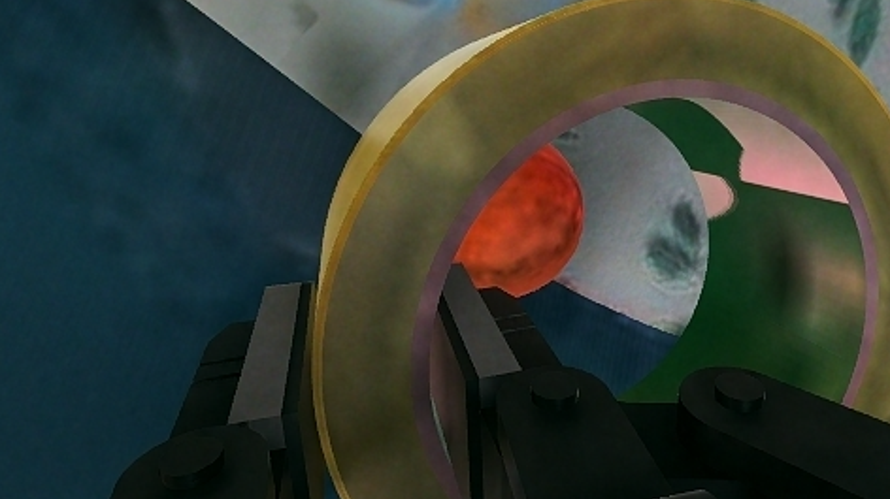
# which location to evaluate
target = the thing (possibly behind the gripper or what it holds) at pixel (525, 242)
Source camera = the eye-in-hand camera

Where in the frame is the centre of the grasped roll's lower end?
(565, 263)
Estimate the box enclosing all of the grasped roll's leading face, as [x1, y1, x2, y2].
[322, 24, 759, 475]
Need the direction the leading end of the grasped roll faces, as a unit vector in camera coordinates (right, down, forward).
[-0.31, -0.17, 0.94]
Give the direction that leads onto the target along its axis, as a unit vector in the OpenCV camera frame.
[-0.33, -0.31, 0.89]
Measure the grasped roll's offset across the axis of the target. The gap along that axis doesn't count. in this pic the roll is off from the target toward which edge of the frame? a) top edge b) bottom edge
a
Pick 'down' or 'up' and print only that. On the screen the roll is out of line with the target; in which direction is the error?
up
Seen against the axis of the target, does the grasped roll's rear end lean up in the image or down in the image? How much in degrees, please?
up, 8°
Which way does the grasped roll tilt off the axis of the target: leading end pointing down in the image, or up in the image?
down
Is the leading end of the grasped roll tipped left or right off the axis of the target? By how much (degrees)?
right, 1°
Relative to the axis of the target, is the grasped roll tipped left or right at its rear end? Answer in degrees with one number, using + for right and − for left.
-1
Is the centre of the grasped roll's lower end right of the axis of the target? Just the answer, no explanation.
yes
